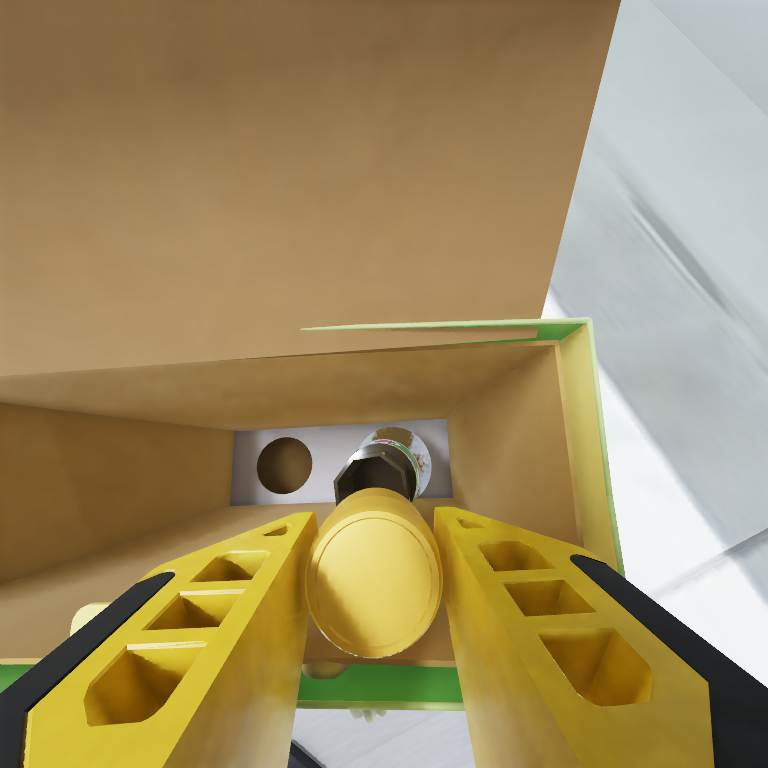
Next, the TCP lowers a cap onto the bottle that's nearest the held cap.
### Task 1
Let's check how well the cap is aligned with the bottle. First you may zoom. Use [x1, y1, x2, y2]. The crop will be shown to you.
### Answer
[200, 310, 540, 650]
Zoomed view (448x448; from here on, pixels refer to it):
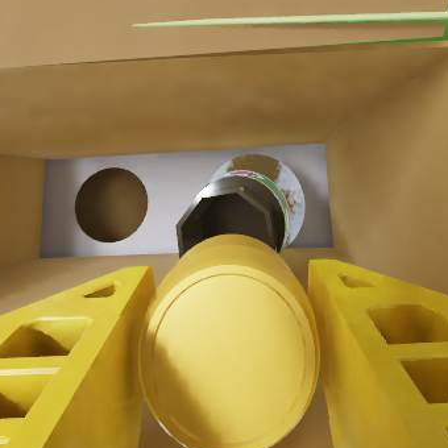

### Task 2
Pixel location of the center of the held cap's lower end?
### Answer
(231, 303)

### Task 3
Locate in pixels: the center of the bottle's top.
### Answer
(225, 238)

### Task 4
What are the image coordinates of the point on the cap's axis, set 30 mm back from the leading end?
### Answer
(229, 348)

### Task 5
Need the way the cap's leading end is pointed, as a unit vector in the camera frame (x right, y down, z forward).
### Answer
[-0.01, 0.22, 0.98]

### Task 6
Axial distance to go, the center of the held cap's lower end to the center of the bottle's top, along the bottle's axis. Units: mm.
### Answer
Unclear from nearly end-on: roughly 4 to 17 mm. A look from the side would settle it.

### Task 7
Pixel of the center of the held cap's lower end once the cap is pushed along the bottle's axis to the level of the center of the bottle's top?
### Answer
(234, 297)

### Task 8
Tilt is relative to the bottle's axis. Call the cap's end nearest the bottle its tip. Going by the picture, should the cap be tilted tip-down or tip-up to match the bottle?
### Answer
tip-up

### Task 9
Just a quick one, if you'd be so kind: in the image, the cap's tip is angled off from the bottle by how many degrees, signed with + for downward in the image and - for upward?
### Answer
+2°

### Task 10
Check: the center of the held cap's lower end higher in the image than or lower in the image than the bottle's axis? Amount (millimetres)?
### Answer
lower, 14.8 mm

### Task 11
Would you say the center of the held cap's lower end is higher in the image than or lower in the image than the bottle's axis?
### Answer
lower

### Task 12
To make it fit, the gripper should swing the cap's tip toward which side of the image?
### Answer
Right

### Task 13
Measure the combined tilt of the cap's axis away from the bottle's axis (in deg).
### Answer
6°
